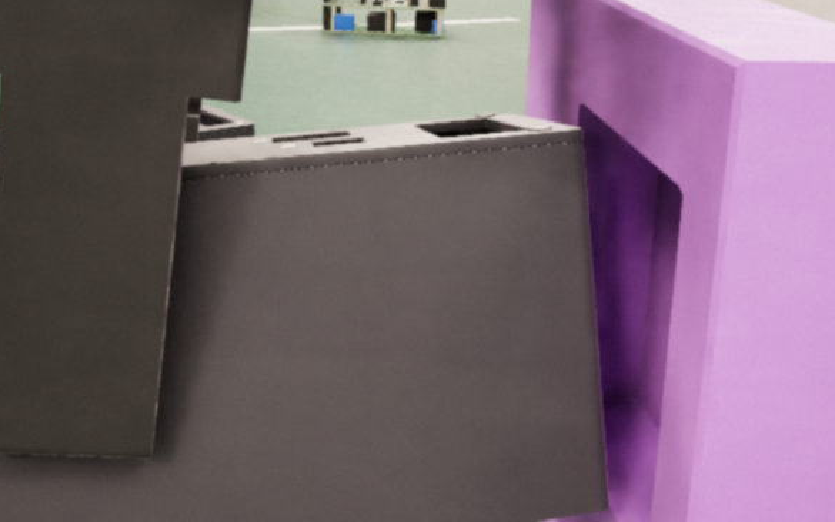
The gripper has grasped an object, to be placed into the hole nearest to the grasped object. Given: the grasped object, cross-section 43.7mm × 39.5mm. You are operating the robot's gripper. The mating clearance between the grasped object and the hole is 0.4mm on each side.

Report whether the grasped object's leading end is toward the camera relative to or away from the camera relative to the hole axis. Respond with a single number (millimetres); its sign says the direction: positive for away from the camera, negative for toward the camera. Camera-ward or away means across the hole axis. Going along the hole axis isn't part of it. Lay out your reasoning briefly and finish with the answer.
Leading end at (558, 287), hole at (609, 316)
Gap along the axis ≈ 4.1 mm
Pushed straight in, it lands at (589, 286)
Its miss has a component of 18.7 px away from the camera
Scale that way ≈ 2.22 px/mm
Offset = 18.7 / 2.22 = 8.4 mm
Answer: 8.4
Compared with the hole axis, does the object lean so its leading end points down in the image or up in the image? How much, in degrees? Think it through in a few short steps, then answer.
Leading end at (558, 287)
30 mm back along its center line: (322, 316)
If it were straight, that would be at (320, 294)
The difference has a component of 22.1 px down in the image
At about 8.2 px/mm, that's 22.1 / 8.2 = 2.7 mm
Its tail end leans asin(2.7 / 30) = 5° that way, so its leading end points up in the image
Answer: up, 5 deg
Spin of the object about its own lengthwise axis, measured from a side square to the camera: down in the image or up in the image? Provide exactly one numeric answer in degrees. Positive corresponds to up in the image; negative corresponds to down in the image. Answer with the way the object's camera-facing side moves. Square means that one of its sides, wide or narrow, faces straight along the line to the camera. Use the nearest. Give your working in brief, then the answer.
Across its leading end, its midline runs from (546, 119) to (570, 450)
Square to the camera, that would run from (538, 121) to (580, 459)
So it's rolled about 13° down in the image
Answer: -13
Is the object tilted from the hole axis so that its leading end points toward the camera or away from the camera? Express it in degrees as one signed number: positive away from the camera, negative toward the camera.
-1
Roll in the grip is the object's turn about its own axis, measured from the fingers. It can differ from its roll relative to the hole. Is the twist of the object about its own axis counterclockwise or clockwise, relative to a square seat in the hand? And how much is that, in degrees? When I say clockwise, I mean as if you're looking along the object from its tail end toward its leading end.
counterclockwise, 10 deg
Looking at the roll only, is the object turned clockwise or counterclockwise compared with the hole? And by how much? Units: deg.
counterclockwise, 11 deg
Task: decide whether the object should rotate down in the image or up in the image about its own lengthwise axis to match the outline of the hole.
down
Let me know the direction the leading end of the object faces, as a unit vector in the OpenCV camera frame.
[0.98, -0.10, 0.20]
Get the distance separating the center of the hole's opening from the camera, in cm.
13.7 cm
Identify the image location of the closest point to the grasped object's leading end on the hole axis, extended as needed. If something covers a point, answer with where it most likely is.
(576, 317)
